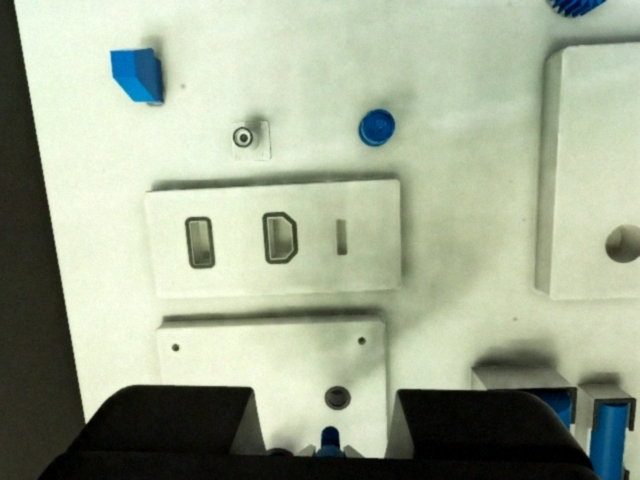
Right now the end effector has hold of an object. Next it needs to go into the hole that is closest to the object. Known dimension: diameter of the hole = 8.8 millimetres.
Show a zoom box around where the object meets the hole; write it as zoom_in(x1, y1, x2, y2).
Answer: zoom_in(250, 340, 370, 460)
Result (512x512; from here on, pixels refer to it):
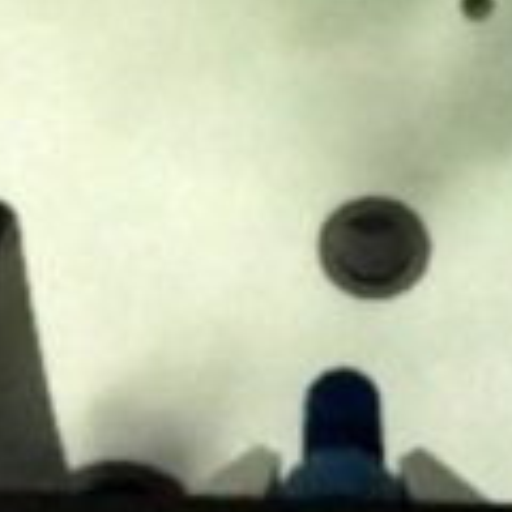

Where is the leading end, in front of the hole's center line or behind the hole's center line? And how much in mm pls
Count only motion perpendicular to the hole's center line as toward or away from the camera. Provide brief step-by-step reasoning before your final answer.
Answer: Leading end at (342, 403), hole at (374, 248)
Gap along the axis ≈ 13.9 mm
Pushed straight in, it lands at (343, 320)
Its miss has a component of 72.1 px away from the viewer
Scale that way ≈ 7.93 px/mm
Offset = 72.1 / 7.93 = 9.1 mm
Answer: Behind, 9.1 mm

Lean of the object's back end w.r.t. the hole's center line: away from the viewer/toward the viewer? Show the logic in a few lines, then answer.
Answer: If it were straight, the object would be seen about 37° from end-on
It's seen about 27° from end-on
Its back end leans 37 - 27 = 10° toward the viewer, so its leading end points away from the viewer
Answer: Toward

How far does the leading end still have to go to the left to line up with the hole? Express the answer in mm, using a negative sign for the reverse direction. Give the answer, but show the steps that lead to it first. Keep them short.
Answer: Leading end at (342, 403), hole at (374, 248)
Gap along the axis ≈ 13.9 mm
Pushed straight in, it lands at (343, 320)
Its miss has a component of 31.3 px to the left
Scale that way ≈ 8.69 px/mm
Offset = 31.3 / 8.69 = 3.6 mm
Answer: -3.6
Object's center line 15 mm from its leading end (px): (340, 483)
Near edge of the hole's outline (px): (373, 213)
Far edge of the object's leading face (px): (343, 442)
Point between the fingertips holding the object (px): (332, 490)
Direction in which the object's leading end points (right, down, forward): [0.04, 0.02, 1.00]
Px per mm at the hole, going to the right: 8.7
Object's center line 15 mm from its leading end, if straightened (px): (342, 509)
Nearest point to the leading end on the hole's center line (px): (376, 326)
